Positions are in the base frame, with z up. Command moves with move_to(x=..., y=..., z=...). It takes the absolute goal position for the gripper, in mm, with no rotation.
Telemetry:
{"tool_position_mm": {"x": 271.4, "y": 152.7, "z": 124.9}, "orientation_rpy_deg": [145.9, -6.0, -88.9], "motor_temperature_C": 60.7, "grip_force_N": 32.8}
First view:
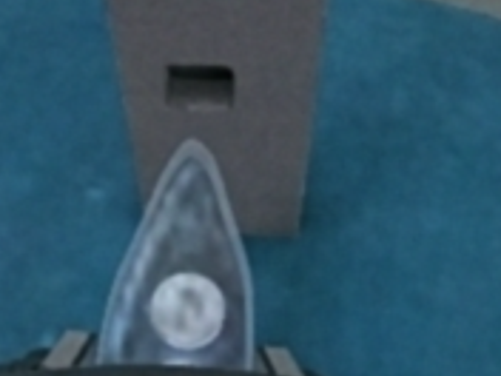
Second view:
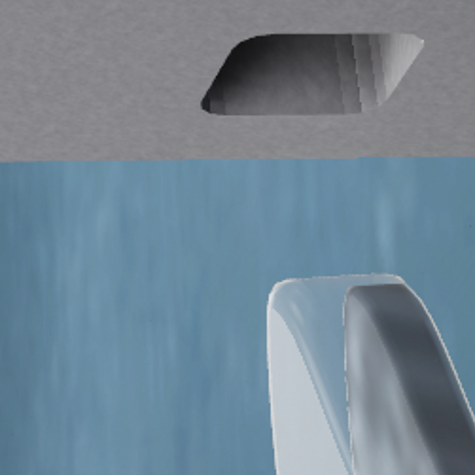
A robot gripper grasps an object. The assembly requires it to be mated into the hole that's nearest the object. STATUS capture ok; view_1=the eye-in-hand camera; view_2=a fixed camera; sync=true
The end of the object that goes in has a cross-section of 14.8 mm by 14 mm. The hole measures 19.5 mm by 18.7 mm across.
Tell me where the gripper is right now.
{"x": 271.4, "y": 152.7, "z": 124.9}
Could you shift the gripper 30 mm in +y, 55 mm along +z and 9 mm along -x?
move_to(x=262.4, y=182.7, z=179.9)
